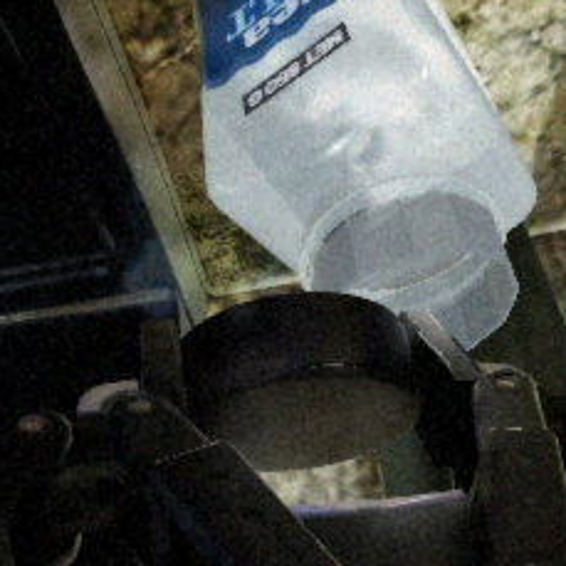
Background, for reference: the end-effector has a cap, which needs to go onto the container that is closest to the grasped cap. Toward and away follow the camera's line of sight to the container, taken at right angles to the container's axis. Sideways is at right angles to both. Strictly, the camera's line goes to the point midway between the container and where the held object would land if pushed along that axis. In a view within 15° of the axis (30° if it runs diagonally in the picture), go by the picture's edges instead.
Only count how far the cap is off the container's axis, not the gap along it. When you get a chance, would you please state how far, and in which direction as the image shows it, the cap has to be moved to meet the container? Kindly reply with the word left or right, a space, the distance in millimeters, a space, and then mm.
right 32 mm
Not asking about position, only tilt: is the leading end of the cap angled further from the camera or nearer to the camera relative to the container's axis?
Nearer
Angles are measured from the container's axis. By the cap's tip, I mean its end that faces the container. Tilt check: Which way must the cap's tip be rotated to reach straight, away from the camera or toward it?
The tip must be rotated 4.1° away from the camera.
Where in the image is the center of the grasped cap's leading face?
(290, 356)
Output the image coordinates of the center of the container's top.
(421, 315)
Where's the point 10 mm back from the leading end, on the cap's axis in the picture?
(295, 395)
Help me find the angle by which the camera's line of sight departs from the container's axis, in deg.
57.5
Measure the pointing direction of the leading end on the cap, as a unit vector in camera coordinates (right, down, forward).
[0.02, -0.78, 0.62]
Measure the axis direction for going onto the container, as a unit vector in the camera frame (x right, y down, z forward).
[0.04, -0.74, 0.67]
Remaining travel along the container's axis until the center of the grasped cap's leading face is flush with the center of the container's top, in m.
0.005 m
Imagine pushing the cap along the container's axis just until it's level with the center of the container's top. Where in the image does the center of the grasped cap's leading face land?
(288, 336)
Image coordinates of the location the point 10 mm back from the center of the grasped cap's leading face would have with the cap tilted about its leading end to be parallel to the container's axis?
(295, 393)
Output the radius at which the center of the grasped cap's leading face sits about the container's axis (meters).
0.032
